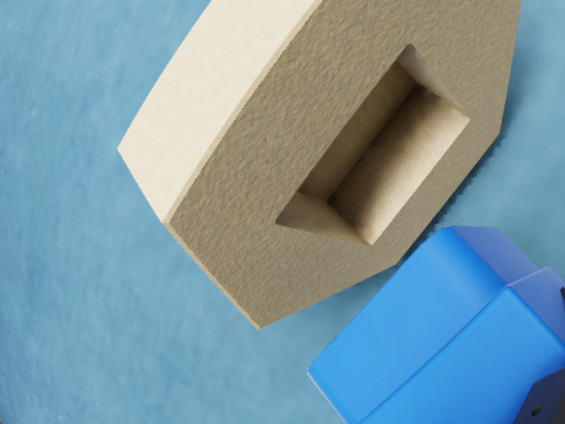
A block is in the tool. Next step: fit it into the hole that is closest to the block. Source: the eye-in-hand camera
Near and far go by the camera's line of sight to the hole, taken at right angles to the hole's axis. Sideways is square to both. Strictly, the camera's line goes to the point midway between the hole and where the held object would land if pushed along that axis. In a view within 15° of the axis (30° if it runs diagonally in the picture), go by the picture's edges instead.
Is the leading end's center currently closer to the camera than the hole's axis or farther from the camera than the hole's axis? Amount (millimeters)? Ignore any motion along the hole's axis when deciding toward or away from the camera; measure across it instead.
Closer, 3.5 mm
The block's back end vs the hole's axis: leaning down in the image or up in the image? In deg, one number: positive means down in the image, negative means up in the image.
5
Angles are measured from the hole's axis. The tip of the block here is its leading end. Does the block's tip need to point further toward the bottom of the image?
Yes
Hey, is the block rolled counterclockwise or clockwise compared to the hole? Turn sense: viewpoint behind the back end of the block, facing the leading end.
Counterclockwise
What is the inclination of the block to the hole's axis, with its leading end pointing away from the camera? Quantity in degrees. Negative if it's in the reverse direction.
-3
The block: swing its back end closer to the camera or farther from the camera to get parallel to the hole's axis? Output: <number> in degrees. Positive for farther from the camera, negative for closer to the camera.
-3
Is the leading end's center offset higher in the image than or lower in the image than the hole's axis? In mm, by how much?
Lower, 26.7 mm
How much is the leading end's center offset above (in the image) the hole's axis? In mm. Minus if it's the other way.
-26.7
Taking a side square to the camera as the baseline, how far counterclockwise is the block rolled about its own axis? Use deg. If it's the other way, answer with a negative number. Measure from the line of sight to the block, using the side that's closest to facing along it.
23
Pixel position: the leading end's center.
(410, 297)
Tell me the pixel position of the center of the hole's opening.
(387, 162)
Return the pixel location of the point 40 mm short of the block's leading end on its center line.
(500, 397)
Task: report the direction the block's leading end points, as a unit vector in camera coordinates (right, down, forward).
[-0.62, -0.68, 0.39]
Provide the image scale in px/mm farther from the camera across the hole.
1.5
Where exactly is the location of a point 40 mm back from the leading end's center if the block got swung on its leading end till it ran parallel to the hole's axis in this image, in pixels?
(508, 390)
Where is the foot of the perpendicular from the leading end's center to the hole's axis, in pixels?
(472, 233)
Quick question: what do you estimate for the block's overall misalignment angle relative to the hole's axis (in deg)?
6°
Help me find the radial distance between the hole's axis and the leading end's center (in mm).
27.0 mm
